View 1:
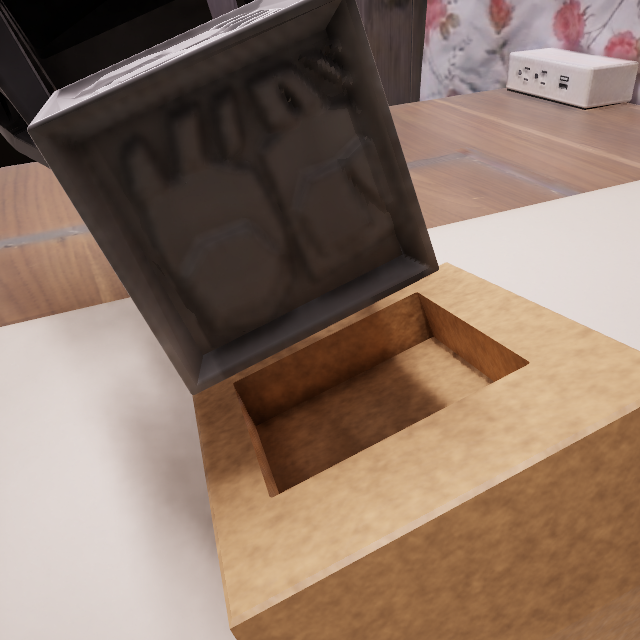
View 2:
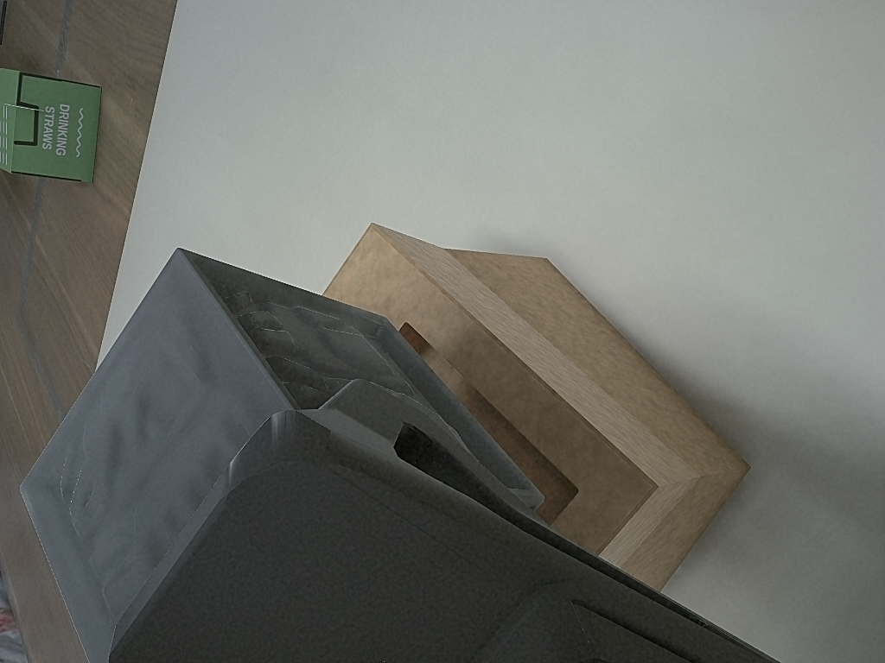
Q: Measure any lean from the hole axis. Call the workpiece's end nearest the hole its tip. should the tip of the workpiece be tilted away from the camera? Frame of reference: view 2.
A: yes
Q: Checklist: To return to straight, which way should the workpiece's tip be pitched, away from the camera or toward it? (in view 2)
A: The tip should be pitched 4° away from the camera.
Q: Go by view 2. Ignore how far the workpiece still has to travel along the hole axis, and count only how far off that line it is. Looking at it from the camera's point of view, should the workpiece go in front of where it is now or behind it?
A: behind
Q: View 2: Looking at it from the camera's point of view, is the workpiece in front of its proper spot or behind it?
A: front
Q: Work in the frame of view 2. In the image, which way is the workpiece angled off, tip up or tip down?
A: Tip down
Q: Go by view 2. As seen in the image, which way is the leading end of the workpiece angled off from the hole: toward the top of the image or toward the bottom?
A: bottom
